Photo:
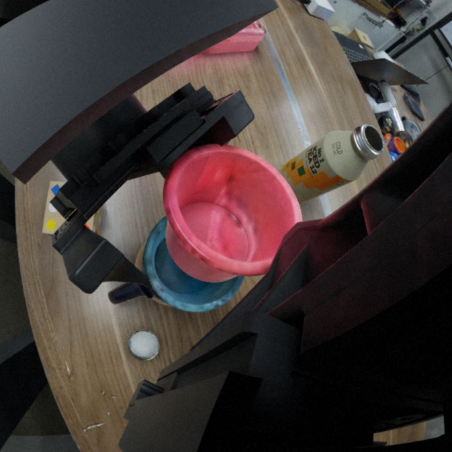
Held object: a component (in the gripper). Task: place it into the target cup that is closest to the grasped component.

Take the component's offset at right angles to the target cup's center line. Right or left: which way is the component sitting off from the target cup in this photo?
left
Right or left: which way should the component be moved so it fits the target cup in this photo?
right
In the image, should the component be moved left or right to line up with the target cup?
Right
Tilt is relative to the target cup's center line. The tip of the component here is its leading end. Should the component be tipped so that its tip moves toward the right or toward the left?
Its tip should move toward the right.
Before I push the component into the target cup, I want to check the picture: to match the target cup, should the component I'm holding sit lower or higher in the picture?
lower
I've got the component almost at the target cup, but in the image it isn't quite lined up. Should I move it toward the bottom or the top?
bottom
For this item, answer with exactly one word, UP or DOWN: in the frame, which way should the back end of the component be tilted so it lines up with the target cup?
DOWN
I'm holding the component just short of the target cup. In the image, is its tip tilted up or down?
Down
